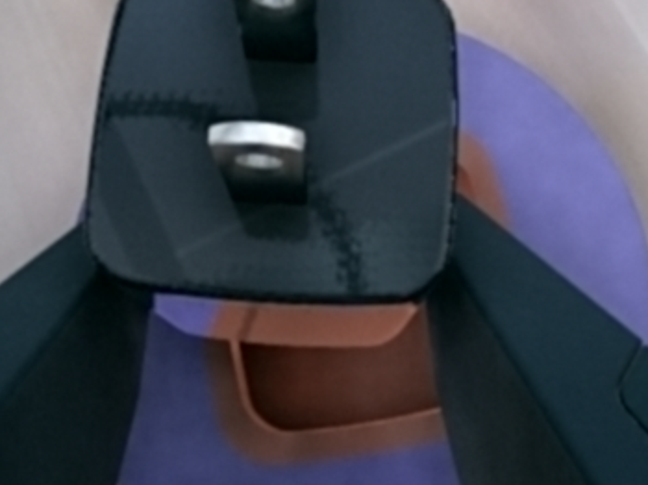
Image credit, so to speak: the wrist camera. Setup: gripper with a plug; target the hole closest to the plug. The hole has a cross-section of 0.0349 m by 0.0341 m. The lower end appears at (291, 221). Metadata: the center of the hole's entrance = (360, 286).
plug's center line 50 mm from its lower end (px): (267, 68)
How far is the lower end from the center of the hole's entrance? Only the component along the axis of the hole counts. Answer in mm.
Hard to tell from nearly end-on: about 0 to 7 mm. A look from the side would settle it.
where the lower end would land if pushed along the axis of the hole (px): (292, 229)
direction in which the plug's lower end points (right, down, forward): [0.00, 0.29, 0.96]
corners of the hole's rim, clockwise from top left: (208, 180), (466, 139), (521, 399), (243, 446)
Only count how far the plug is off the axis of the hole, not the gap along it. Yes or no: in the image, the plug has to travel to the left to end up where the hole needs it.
No
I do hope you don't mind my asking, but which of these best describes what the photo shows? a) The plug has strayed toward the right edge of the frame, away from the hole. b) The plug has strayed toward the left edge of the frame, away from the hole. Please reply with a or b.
b
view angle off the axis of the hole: 7.7 degrees
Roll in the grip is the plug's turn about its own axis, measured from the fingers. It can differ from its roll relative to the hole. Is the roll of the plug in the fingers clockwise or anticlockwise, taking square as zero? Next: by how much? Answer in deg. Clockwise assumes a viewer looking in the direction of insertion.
clockwise, 5.6 degrees
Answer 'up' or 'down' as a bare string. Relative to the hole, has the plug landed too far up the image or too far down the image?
up
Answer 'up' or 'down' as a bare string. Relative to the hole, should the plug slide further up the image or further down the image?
down
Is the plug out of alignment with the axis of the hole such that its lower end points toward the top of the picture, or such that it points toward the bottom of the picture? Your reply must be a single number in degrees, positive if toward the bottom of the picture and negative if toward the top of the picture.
1.4
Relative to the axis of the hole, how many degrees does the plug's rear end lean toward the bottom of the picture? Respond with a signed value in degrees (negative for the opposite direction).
-1.4
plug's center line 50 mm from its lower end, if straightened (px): (269, 84)
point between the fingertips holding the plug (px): (286, 243)
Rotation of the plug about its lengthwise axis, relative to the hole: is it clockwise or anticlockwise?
clockwise
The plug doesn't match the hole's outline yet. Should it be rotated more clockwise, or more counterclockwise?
It should be rotated more counterclockwise.
